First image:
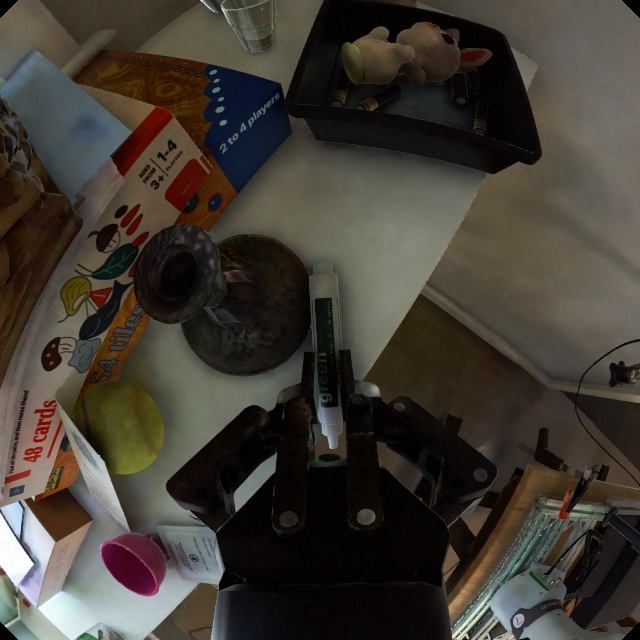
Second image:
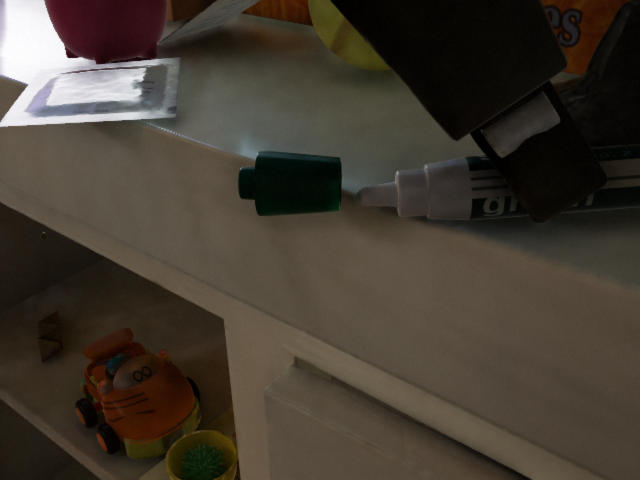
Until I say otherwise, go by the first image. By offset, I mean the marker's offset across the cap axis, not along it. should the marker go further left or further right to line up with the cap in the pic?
further left

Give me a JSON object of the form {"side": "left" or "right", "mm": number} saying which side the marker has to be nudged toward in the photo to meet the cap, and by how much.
{"side": "left", "mm": 3}

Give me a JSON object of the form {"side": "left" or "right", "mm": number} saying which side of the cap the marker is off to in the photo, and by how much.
{"side": "right", "mm": 3}

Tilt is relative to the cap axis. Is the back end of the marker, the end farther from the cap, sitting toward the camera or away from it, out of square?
Toward the camera

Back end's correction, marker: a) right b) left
a

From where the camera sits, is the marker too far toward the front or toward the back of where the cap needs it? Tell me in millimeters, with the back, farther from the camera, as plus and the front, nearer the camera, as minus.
+3 mm

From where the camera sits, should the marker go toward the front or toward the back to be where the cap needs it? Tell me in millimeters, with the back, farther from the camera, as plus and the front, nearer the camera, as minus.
-3 mm
